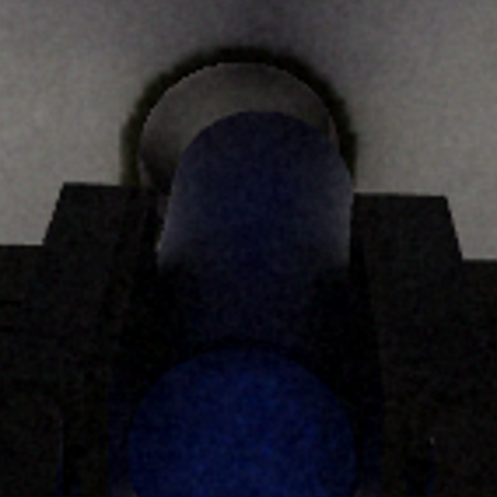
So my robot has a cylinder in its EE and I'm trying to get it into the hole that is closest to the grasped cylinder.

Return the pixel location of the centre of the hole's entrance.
(238, 159)
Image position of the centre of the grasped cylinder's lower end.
(263, 194)
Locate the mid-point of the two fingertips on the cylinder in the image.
(249, 349)
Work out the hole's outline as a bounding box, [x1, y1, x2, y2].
[138, 63, 339, 253]
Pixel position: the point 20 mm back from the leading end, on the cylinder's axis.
(256, 281)
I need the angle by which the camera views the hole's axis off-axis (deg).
20.0
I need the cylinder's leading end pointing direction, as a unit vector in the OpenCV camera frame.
[0.05, -0.25, 0.97]
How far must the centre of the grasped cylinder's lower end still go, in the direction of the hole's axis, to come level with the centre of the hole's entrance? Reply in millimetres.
3.4 mm
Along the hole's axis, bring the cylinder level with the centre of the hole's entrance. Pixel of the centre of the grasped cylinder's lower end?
(260, 181)
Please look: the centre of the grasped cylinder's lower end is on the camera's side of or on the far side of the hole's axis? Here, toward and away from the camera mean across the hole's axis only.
Far side
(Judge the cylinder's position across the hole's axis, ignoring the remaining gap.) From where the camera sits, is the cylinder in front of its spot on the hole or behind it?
behind
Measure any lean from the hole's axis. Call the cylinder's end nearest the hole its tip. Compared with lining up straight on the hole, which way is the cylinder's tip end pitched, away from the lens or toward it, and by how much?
Away from the lens, 1.8°
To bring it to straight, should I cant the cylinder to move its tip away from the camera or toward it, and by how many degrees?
Tip toward the camera, 1.8°
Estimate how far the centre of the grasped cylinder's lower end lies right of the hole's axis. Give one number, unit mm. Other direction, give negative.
1.5
